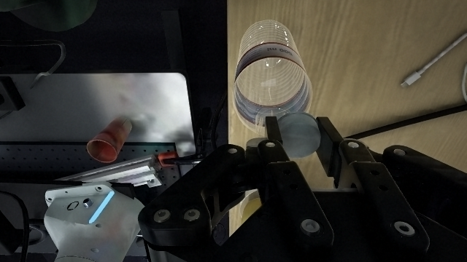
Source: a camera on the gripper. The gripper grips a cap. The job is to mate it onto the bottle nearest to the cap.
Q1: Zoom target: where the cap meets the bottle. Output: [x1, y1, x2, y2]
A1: [230, 70, 340, 180]
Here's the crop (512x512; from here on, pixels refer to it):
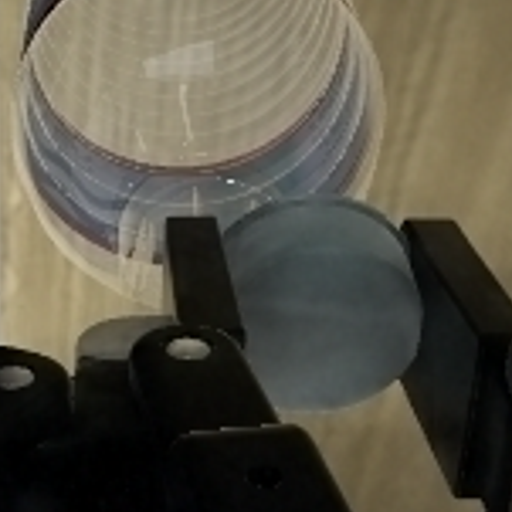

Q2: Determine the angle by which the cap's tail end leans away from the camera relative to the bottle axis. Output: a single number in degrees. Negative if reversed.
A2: -1

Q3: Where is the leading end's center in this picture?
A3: (305, 284)

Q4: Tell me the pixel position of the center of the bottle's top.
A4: (209, 285)

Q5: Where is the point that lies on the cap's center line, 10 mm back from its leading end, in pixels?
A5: (316, 327)

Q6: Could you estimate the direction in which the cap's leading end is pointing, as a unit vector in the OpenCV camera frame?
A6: [0.05, -0.56, 0.83]

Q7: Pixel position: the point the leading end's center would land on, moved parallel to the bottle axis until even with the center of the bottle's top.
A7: (303, 274)

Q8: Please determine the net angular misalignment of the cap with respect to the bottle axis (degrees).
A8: 1 degree
